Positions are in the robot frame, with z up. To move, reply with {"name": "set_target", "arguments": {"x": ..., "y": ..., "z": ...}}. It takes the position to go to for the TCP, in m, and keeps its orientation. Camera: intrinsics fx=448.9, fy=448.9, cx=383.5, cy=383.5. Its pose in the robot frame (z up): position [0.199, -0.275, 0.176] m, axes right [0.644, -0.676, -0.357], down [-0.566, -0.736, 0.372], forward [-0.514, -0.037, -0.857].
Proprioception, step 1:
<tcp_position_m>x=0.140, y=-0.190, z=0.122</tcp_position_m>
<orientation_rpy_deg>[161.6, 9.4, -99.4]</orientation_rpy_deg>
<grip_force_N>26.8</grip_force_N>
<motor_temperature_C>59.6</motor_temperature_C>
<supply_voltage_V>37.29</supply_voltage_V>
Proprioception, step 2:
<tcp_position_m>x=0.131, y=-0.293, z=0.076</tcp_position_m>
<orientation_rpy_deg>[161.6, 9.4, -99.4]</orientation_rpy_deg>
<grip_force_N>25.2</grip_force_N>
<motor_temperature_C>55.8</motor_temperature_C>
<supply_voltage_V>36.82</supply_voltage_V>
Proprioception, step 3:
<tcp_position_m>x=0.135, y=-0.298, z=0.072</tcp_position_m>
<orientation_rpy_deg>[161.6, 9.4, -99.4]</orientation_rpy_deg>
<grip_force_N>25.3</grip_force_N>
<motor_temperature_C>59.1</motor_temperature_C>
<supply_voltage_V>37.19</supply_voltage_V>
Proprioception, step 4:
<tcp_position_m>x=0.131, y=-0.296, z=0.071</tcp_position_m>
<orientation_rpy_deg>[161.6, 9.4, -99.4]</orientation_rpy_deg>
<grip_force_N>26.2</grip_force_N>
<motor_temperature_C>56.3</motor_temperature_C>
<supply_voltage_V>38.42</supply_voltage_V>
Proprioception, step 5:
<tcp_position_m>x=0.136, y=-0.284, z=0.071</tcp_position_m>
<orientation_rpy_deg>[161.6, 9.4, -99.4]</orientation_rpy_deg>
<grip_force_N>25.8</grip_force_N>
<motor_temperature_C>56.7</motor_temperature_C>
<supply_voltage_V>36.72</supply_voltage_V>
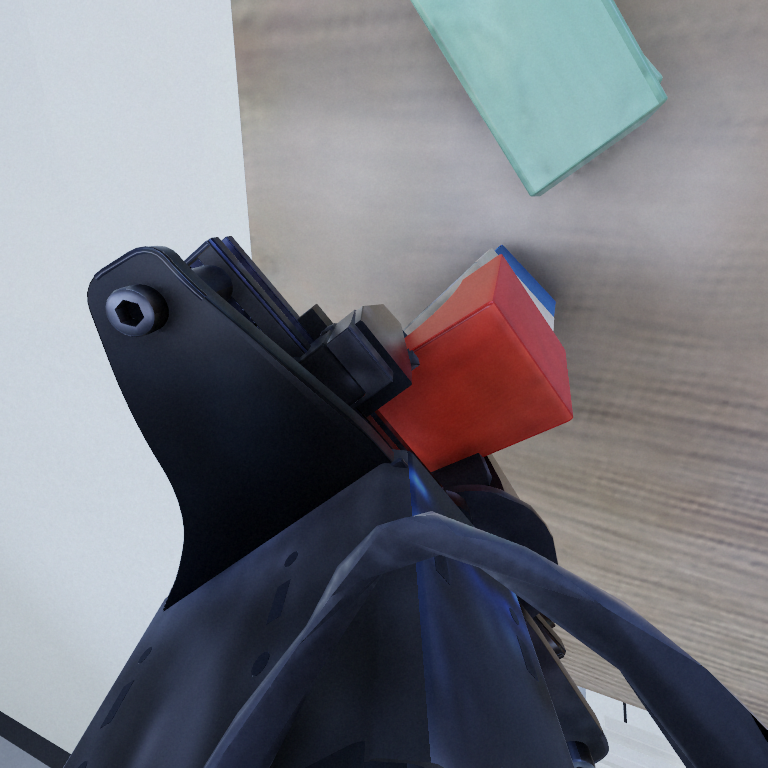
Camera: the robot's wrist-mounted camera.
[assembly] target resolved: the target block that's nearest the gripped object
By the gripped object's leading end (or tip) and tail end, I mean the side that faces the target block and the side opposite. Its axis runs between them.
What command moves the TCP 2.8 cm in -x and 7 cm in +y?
{"name": "set_target", "arguments": {"x": 0.108, "y": -0.214, "z": 0.071}}

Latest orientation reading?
[161.6, 9.4, -99.4]

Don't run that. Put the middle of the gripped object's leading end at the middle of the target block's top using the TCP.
{"name": "set_target", "arguments": {"x": 0.130, "y": -0.286, "z": 0.065}}

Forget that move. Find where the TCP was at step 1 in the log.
x=0.140, y=-0.190, z=0.122
